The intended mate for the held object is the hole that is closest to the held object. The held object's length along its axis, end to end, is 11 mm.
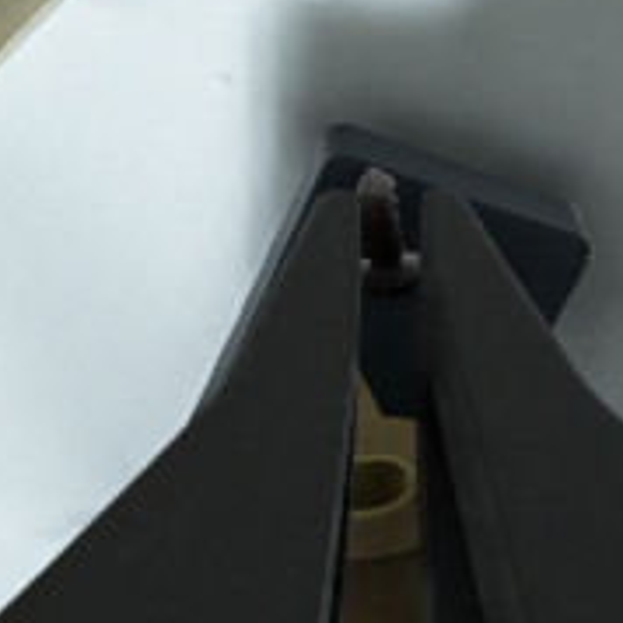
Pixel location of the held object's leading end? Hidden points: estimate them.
x=391, y=291
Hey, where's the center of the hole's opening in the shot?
x=365, y=483
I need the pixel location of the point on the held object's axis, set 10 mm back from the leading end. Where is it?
x=375, y=183
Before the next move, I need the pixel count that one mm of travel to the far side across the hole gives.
6.3
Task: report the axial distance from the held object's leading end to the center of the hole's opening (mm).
23.9
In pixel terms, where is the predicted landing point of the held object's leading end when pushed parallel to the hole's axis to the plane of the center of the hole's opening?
x=419, y=503
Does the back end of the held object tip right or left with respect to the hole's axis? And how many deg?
1° left
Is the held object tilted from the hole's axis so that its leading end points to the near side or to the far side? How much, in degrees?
6° to the near side
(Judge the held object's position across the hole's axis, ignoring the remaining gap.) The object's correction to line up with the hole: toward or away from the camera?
Away
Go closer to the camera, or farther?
Farther.
